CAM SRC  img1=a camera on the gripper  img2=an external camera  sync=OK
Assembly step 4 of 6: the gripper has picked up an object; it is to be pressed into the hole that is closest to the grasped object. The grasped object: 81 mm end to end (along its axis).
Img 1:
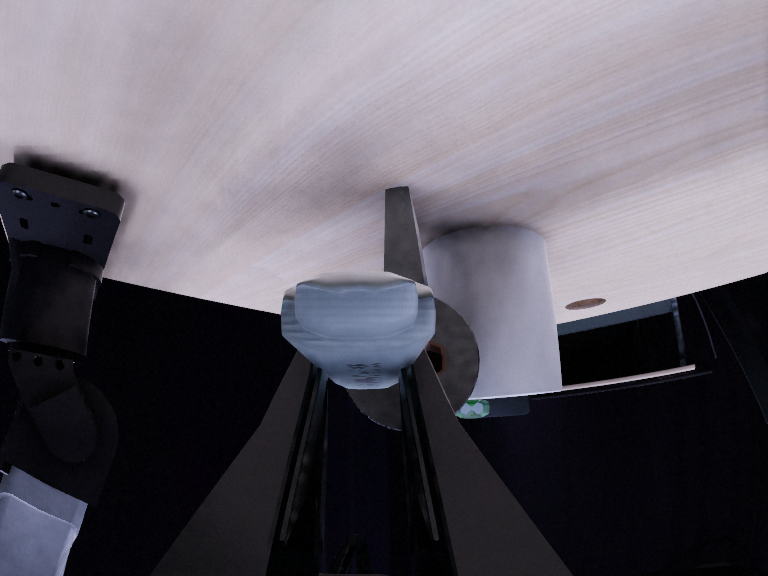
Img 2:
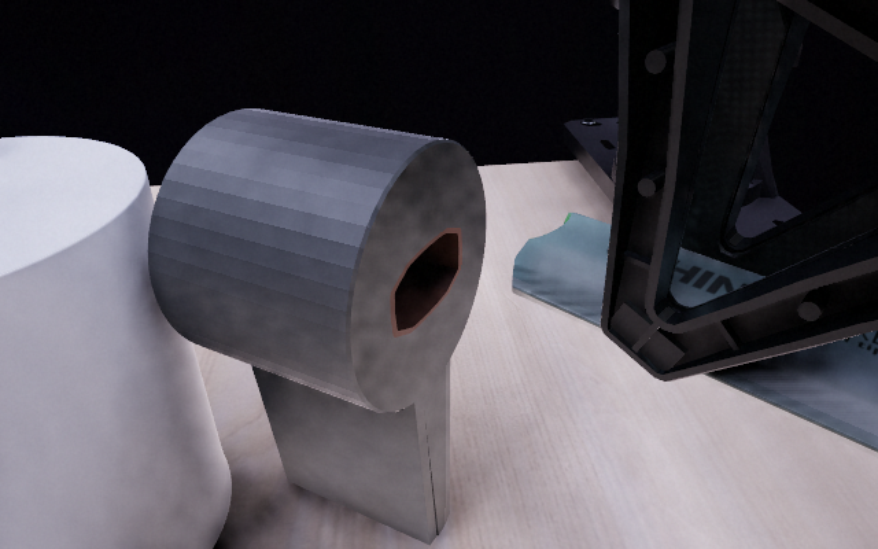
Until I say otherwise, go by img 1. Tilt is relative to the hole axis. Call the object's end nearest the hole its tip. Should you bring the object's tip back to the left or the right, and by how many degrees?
The right, 12°

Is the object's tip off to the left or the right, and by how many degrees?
The left, 12°

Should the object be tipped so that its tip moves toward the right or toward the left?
Its tip should move toward the right.

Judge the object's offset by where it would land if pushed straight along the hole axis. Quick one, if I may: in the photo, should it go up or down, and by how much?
Up, 5.5 mm

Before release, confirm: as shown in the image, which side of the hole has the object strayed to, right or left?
Left

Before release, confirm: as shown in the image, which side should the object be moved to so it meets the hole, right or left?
Right

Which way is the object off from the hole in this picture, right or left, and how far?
Left, 12.3 mm

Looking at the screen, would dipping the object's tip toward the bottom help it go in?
No

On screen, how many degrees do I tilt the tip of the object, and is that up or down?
2°, up

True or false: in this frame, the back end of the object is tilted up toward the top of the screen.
True
